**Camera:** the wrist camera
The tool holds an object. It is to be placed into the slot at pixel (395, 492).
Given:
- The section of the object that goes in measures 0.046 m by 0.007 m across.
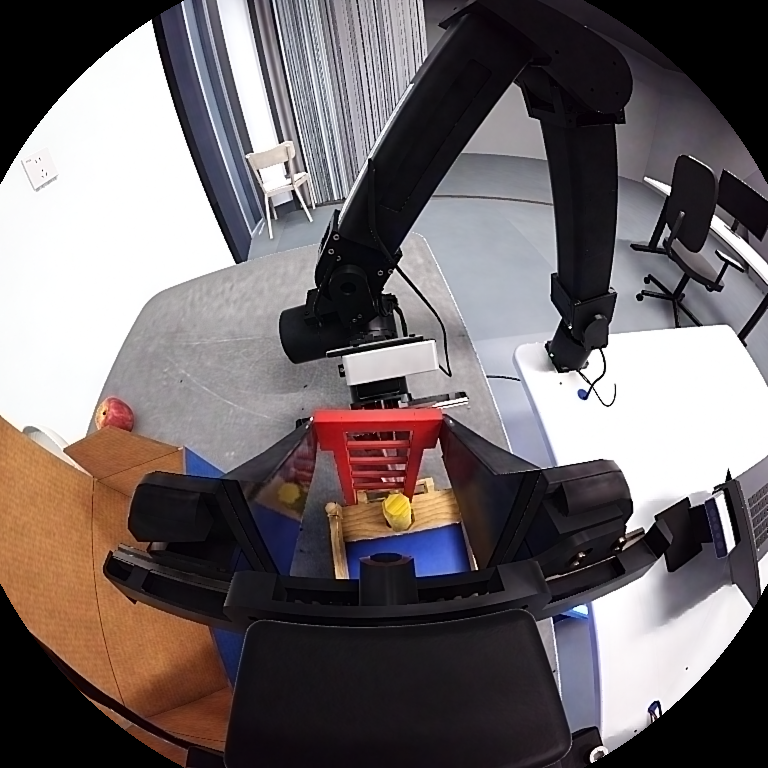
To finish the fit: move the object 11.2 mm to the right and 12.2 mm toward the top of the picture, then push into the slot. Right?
No. Swing the object's rear end 6° to the left and 10° toward the bottom of the picture, pivoting on its bottom. Roll it 6° anticlockwise, as seen from its rear end. Then make that move, and slide it straight in.
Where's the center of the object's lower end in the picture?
(378, 502)
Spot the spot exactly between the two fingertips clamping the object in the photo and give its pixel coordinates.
(378, 428)
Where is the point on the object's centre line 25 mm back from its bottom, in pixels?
(378, 488)
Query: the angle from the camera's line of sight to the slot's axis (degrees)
14
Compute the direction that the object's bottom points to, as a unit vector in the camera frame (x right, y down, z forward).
[-0.01, 0.71, 0.71]
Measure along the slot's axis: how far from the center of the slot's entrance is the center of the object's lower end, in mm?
Unclear from nearly end-on: roughly 17 to 42 mm. A look from the side would settle it.
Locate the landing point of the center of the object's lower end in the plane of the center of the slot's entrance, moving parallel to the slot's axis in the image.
(381, 507)
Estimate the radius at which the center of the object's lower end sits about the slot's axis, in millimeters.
16.6
